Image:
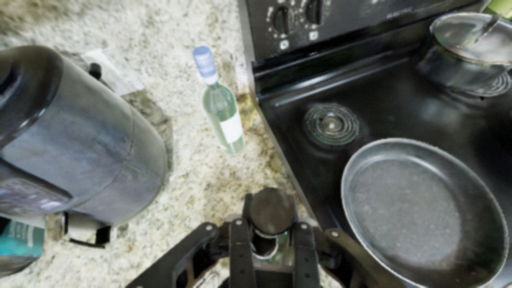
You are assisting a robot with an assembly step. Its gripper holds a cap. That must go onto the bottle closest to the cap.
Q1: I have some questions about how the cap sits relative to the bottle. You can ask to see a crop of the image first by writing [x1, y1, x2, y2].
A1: [210, 180, 310, 280]
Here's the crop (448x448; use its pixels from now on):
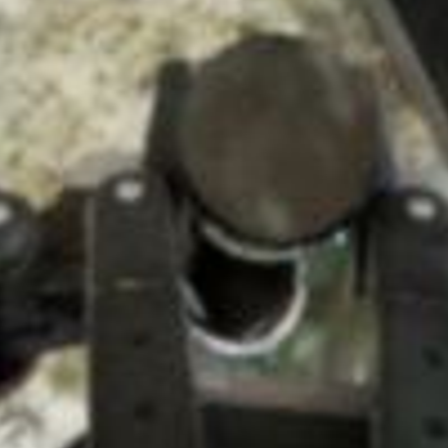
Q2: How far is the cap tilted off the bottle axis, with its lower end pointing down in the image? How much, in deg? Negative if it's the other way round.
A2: -1
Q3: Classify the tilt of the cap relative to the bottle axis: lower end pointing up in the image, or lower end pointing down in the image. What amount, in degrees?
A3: up, 1°
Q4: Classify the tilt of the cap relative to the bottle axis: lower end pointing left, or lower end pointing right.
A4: left
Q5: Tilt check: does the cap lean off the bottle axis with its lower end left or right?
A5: left
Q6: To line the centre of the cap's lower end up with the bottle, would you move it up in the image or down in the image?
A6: down
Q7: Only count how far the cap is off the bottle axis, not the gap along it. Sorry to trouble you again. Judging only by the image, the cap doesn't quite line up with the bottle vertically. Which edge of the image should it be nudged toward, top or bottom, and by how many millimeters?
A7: Bottom, 14.6 mm
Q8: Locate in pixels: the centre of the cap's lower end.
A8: x=266, y=167
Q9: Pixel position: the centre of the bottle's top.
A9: x=232, y=266
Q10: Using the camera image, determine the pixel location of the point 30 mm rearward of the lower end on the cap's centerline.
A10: x=276, y=139
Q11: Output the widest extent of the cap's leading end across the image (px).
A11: 179 px
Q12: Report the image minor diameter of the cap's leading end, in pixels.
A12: 167 px
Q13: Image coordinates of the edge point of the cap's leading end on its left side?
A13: x=181, y=167
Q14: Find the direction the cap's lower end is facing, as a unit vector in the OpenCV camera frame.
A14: [0.01, 0.47, 0.88]
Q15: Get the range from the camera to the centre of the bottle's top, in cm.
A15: 19.8 cm
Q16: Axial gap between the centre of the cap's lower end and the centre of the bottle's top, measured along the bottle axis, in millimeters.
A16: Unclear from nearly end-on: roughly 11 to 32 mm. A side view would settle it.
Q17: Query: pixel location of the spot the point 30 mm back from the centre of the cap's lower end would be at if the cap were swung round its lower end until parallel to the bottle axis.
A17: x=264, y=135
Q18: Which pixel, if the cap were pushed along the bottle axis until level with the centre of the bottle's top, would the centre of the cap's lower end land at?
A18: x=267, y=189
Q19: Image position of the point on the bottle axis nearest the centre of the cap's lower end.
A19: x=226, y=256
